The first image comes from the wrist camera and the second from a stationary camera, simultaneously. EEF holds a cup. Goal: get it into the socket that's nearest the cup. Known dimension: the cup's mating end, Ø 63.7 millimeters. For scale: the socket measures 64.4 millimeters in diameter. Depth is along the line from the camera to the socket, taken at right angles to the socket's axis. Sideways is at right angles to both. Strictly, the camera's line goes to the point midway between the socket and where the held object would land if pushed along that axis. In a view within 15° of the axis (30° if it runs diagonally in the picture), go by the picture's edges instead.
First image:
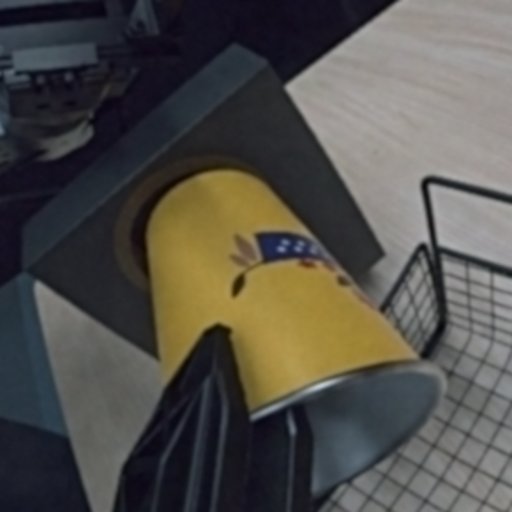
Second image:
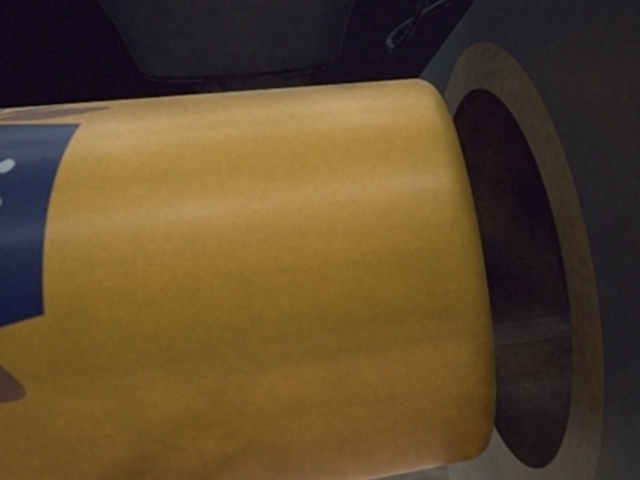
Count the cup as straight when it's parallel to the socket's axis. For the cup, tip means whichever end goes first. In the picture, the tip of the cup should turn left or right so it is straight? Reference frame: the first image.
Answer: left
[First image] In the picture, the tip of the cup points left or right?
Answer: right
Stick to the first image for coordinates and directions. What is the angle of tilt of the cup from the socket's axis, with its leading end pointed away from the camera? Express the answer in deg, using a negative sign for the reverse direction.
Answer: -2.0
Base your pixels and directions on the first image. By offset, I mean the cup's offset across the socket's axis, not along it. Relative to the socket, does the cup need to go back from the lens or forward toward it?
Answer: Back from the lens, 5.5 mm.
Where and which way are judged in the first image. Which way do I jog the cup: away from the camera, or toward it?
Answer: away
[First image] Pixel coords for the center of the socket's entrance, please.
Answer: (198, 233)
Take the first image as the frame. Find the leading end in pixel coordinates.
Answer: (212, 226)
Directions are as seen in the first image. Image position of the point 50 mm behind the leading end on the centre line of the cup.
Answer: (249, 307)
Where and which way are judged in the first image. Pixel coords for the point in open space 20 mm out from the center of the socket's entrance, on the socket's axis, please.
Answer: (213, 258)
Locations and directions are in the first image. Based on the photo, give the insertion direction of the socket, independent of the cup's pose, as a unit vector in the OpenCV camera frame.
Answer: [-0.28, -0.44, 0.85]
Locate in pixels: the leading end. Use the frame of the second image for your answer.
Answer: (454, 262)
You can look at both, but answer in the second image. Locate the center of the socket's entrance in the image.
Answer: (487, 273)
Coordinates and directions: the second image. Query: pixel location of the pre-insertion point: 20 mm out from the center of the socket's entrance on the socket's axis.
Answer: (376, 287)
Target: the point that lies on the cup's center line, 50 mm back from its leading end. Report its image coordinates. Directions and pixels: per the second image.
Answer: (165, 300)
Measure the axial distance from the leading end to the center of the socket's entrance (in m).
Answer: 0.0075 m
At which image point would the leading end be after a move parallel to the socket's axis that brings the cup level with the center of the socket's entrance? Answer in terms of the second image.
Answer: (499, 256)
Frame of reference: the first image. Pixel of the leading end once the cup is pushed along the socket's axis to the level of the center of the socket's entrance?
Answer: (207, 217)
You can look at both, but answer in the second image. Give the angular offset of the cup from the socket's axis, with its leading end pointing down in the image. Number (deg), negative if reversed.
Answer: -0.1
